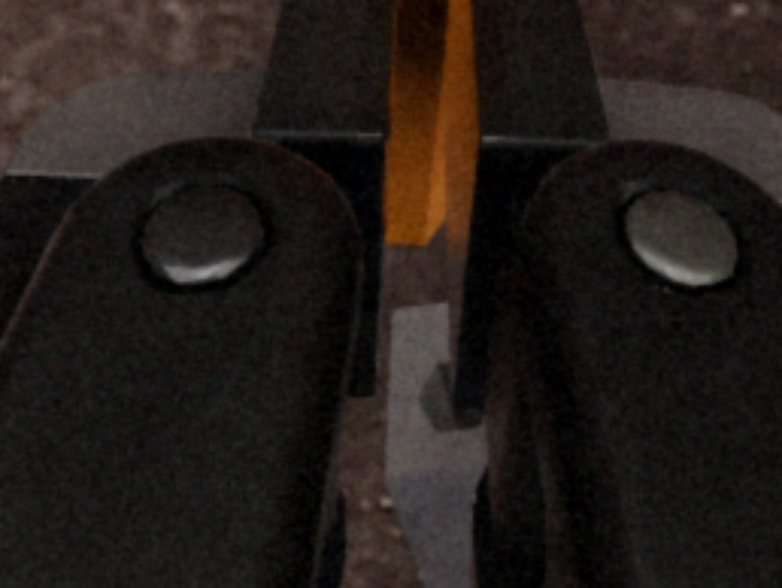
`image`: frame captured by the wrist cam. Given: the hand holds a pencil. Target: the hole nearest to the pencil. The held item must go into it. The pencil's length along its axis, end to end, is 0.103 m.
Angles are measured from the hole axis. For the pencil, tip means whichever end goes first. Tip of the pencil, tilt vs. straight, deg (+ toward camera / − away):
-4°

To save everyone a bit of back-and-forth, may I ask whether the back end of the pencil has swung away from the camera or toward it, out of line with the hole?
Toward

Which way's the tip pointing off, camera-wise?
Away from the camera.

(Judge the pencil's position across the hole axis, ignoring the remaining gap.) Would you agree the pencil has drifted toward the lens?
Yes

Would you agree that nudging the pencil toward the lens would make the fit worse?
Yes

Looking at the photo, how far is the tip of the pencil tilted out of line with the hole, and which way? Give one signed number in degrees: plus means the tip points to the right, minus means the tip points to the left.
-15°

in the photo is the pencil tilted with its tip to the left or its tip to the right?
left
